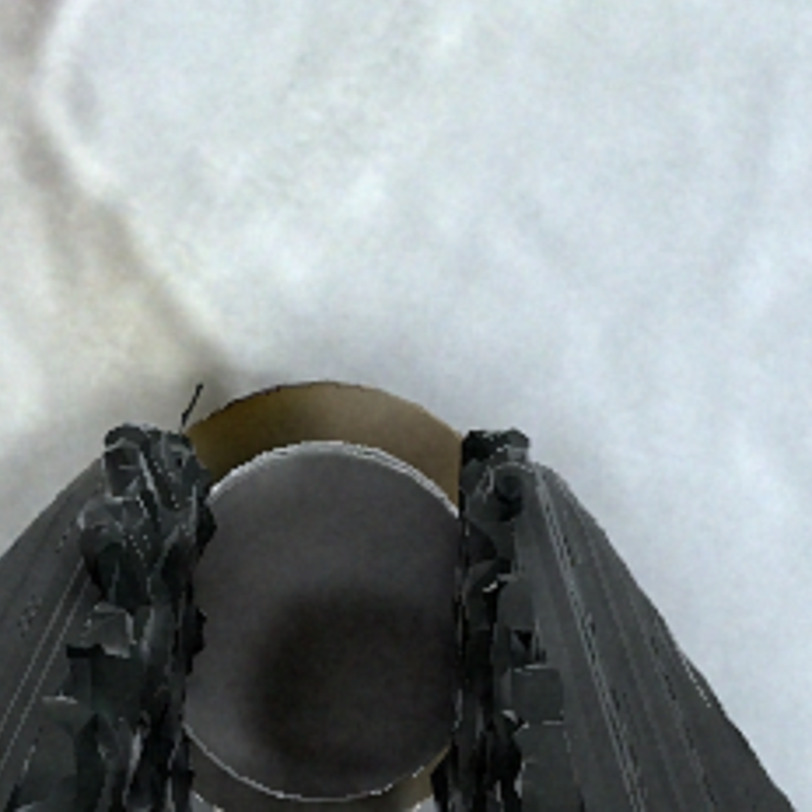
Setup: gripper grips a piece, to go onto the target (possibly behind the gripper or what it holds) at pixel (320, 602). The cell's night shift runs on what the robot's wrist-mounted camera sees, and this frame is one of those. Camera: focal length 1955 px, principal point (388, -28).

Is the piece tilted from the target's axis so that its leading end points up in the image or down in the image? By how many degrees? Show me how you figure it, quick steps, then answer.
Leading end at (325, 608)
10 mm back along its center line: (320, 652)
If it were straight, that would be at (328, 627)
The difference has a component of 25.5 px down in the image
At about 22.52 px/mm, that's 25.5 / 22.52 = 1.1 mm
Its back end leans asin(1.1 / 10) = 6° that way, so its leading end points up in the image
Answer: 6 deg up

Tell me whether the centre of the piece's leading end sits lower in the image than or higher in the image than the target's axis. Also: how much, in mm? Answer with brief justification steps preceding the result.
Leading end at (325, 608), target at (320, 602)
Gap along the axis ≈ 5.4 mm
Pushed straight on, it lands at (323, 599)
Its miss has a component of 2.9 px up in the image
Scale that way ≈ 19.25 px/mm
Offset = 2.9 / 19.25 = 0.2 mm
Answer: 0.2 mm higher
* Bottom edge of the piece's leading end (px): (324, 779)
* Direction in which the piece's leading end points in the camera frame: [-0.01, 0.12, 0.99]
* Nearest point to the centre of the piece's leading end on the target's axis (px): (321, 611)
